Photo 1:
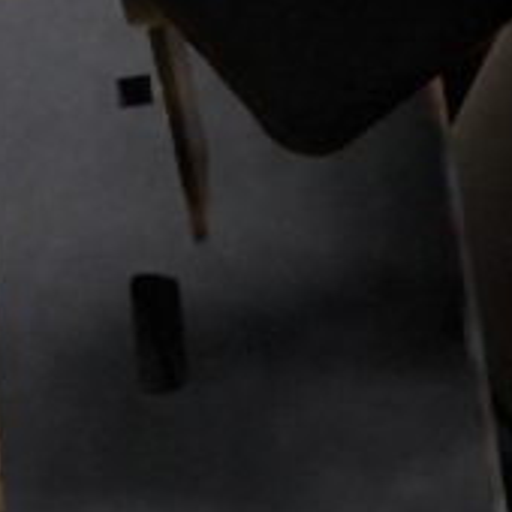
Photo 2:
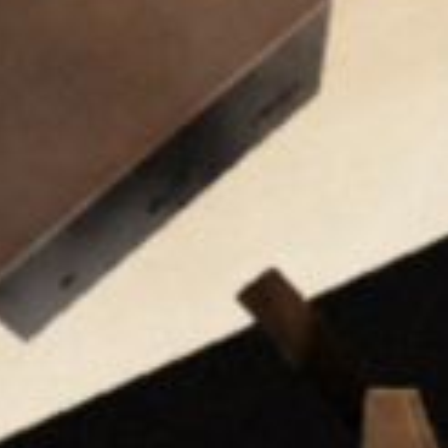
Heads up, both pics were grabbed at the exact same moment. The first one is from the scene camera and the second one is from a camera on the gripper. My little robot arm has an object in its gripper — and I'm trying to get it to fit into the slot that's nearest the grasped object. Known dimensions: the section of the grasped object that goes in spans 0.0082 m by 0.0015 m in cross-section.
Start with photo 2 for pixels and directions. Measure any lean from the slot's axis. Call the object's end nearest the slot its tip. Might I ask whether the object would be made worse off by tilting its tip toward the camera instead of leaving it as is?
No

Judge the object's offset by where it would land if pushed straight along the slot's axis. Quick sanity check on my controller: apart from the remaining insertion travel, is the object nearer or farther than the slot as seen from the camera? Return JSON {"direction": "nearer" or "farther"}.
{"direction": "nearer"}

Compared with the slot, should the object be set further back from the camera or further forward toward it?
Further back
